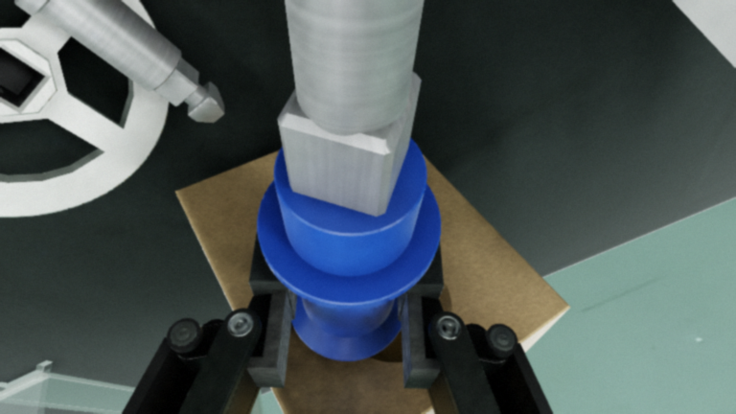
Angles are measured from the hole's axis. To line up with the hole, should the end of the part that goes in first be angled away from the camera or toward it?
toward
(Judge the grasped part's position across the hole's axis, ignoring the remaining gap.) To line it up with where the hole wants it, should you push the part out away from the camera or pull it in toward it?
Push out
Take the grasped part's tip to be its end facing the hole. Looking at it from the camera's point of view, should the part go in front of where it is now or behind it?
behind
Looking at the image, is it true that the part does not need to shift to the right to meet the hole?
No
